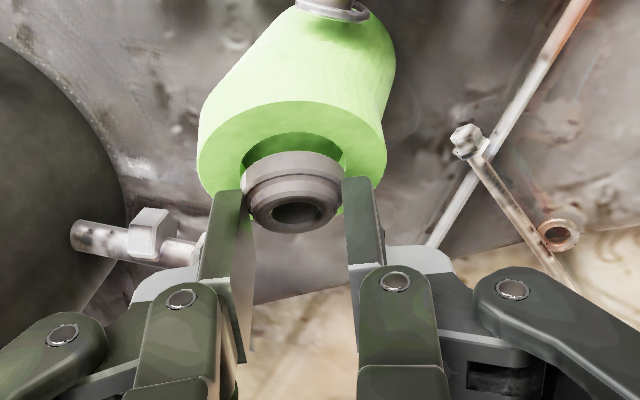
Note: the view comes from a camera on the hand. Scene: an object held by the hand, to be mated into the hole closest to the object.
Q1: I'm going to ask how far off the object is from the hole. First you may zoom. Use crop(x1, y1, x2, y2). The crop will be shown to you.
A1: crop(210, 30, 410, 230)
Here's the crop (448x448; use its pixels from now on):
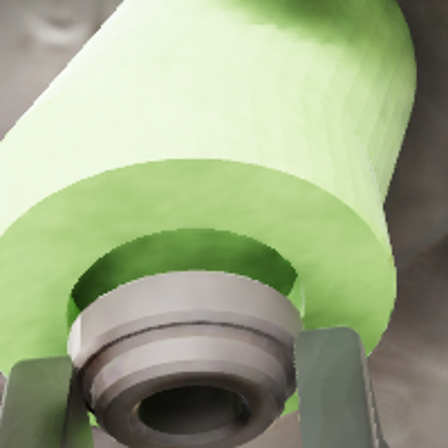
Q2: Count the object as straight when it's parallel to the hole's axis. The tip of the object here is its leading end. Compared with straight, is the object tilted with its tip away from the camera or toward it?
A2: It's tilted with its tip toward the camera.
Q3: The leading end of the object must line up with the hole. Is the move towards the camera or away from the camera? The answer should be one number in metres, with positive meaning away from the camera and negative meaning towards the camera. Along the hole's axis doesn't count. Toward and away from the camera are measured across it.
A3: -0.0005
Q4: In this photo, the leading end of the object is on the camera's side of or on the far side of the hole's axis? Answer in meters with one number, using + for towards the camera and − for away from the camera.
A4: -0.0005
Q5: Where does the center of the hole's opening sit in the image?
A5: (186, 314)
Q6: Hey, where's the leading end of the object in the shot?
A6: (186, 334)
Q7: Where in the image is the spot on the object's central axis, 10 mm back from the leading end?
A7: (190, 416)
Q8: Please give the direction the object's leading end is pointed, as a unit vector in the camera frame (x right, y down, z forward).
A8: [-0.07, -0.86, 0.50]
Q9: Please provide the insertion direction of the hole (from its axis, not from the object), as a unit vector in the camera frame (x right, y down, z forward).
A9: [-0.08, -0.79, 0.61]
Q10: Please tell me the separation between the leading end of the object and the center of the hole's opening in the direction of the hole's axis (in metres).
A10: 0.0024 m
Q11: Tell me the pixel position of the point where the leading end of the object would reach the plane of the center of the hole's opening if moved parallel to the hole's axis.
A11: (185, 317)
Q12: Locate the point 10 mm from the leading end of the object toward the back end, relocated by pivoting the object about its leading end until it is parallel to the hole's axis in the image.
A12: (191, 409)
